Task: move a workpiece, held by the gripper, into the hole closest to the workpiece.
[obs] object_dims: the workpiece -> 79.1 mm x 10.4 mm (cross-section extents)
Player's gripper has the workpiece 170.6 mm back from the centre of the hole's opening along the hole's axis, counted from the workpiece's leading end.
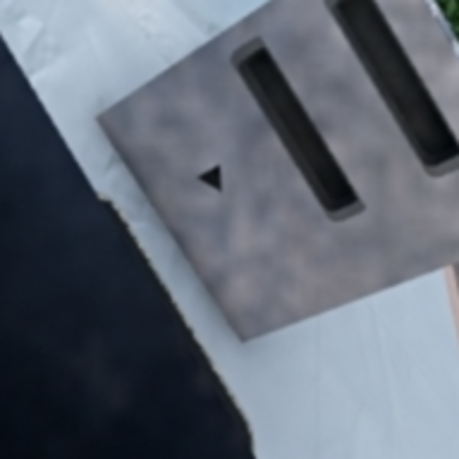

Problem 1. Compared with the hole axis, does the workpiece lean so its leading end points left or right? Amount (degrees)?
0°

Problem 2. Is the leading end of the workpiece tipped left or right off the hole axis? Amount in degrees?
0°

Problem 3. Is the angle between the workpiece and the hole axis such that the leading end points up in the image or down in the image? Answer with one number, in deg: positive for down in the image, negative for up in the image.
4
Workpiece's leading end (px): (171, 318)
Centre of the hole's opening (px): (296, 132)
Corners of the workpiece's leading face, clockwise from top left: (86, 210), (114, 194), (256, 427), (225, 436)
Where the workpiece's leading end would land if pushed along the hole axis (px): (293, 131)
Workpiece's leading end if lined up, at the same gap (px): (177, 320)
